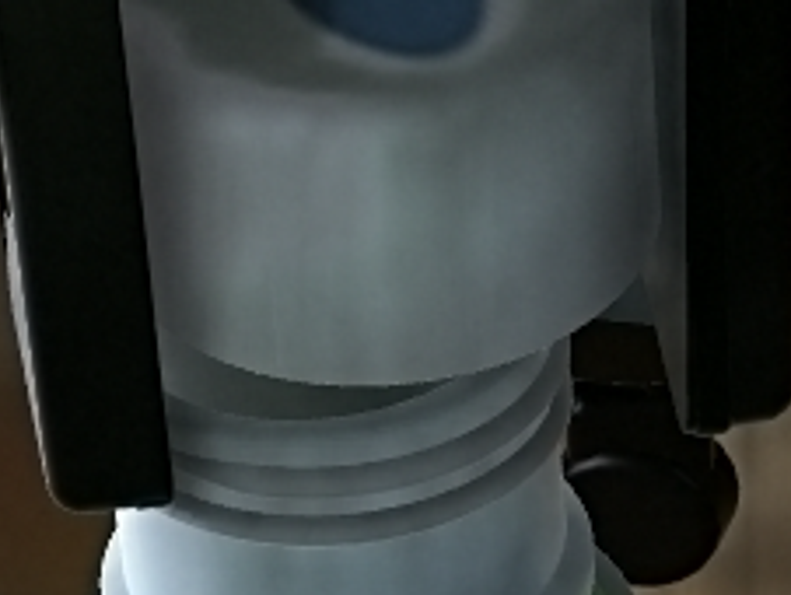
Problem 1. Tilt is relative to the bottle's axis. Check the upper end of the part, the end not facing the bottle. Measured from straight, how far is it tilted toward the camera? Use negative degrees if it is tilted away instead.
2.8°

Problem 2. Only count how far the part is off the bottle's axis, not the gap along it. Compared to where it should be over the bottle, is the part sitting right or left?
right

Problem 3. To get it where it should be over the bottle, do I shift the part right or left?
left

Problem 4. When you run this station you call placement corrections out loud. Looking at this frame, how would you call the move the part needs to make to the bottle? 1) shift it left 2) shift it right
1

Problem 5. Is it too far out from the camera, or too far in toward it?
Too far in toward the camera, 1.4 mm.

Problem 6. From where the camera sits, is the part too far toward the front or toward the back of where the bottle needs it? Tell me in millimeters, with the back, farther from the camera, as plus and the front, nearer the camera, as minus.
-1.4 mm
